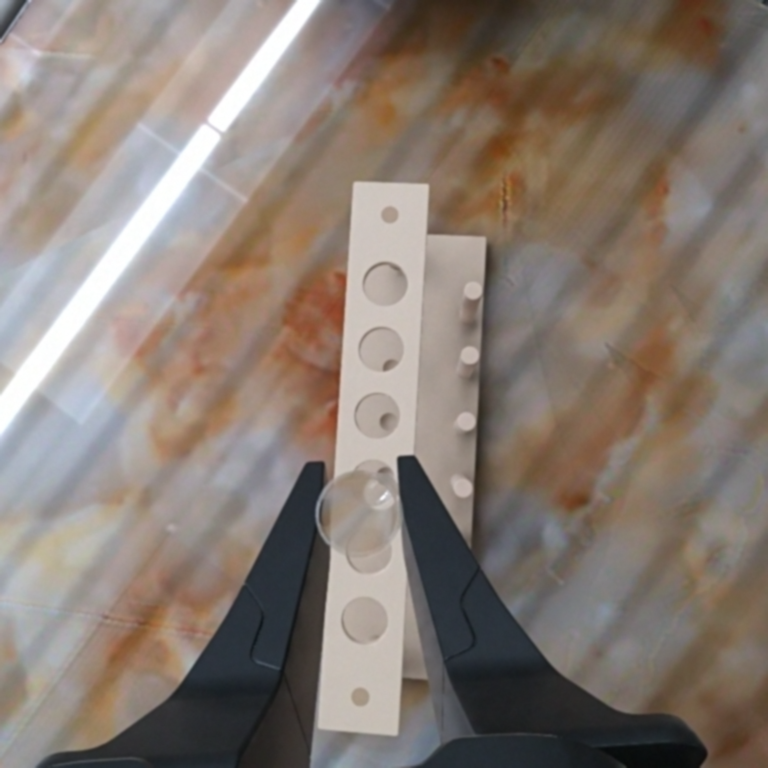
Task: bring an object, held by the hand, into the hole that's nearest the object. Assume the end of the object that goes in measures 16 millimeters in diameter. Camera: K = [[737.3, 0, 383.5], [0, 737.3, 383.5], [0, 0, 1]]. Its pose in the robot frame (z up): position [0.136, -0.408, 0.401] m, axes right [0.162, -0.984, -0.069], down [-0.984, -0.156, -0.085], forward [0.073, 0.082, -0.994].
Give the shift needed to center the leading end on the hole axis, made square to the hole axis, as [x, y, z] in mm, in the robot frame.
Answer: [3.1, 3.9, 0.0]
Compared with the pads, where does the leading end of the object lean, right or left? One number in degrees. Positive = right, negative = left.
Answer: +1
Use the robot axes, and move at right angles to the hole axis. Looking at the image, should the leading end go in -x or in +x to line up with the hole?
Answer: +x
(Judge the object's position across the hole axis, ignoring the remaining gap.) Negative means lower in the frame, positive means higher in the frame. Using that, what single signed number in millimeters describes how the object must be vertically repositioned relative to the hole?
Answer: +4 mm
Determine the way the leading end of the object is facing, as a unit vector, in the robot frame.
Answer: [-0.05, 0.04, -1.00]
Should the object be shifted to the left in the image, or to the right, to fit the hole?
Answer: It should be shifted to the left.
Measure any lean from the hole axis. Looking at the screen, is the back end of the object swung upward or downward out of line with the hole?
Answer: upward
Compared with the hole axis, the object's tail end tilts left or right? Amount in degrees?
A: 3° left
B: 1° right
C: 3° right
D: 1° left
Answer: C
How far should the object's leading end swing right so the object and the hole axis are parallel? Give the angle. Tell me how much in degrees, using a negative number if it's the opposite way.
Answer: +3
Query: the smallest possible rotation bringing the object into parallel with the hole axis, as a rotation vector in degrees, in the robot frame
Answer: [-3, -3, 0]
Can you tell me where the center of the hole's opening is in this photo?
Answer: (373, 483)
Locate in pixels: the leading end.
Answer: (380, 492)
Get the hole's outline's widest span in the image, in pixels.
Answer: 46 px
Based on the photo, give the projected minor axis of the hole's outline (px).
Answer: 45 px
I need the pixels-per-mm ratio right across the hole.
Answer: 2.3
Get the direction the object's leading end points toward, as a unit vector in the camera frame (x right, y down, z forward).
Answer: [0.02, 0.12, 0.99]
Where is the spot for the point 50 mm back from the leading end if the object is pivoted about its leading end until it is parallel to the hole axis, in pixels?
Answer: (370, 501)
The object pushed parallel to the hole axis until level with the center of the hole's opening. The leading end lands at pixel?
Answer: (381, 492)
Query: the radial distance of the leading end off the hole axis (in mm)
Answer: 5 mm
